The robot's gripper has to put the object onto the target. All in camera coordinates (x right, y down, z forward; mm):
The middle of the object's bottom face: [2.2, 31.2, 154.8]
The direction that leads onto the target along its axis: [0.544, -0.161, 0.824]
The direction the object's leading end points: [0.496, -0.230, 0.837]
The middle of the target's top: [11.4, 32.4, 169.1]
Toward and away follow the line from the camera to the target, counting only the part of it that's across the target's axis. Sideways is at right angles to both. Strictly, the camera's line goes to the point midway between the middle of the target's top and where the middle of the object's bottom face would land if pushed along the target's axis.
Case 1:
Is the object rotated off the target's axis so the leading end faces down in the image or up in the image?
Up
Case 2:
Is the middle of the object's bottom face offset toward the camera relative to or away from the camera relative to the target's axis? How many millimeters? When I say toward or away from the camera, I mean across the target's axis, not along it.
Toward, 2.3 mm
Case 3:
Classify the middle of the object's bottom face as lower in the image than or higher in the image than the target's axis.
Higher
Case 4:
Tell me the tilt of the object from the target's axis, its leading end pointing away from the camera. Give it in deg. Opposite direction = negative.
0
